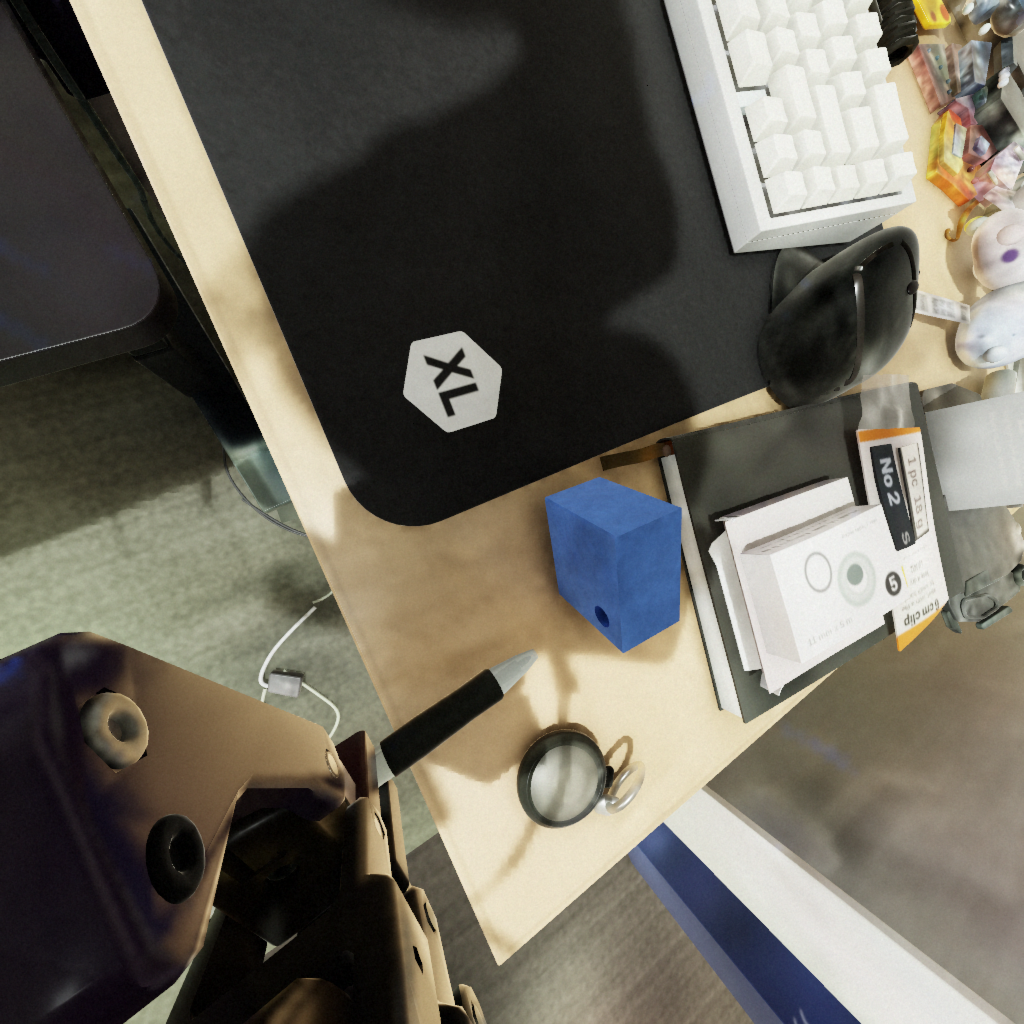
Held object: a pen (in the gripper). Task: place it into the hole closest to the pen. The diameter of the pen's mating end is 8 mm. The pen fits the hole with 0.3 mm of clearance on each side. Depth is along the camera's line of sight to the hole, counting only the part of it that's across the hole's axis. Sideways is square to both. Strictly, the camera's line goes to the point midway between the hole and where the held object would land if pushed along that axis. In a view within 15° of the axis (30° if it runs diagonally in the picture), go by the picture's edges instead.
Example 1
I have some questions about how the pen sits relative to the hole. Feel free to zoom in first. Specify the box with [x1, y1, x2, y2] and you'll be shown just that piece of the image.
[430, 540, 630, 740]
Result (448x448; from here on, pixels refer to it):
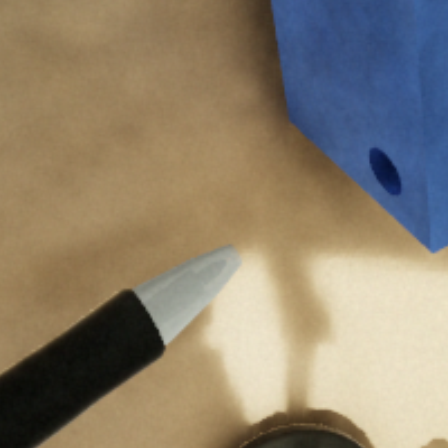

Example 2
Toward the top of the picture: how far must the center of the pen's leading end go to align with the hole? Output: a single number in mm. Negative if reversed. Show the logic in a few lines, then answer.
Leading end at [235, 254], hole at [384, 171]
Gap along the axis ≈ 29.2 mm
Pushed straight in, it lands at [383, 176]
Its miss has a component of 3.1 px toward the bottom of the picture
Scale that way ≈ 6.26 px/mm
Offset = 3.1 / 6.26 = 0.5 mm
Answer: 0.5

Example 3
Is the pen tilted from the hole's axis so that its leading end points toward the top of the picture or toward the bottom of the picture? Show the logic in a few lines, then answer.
Leading end at [235, 254]
30 mm back along its center line: [71, 372]
If it were straight, that would be at [59, 346]
The difference has a component of 28.4 px toward the bottom of the picture
At about 7.36 px/mm, that's 28.4 / 7.36 = 3.9 mm
Its rear end leans asin(3.9 / 30) = 7° that way, so its leading end points toward the top of the picture
Answer: up

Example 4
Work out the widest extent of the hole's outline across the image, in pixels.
55

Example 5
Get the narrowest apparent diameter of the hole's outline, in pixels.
22

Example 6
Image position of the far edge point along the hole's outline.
[375, 176]

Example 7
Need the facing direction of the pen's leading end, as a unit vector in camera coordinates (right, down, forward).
[0.82, -0.43, 0.39]
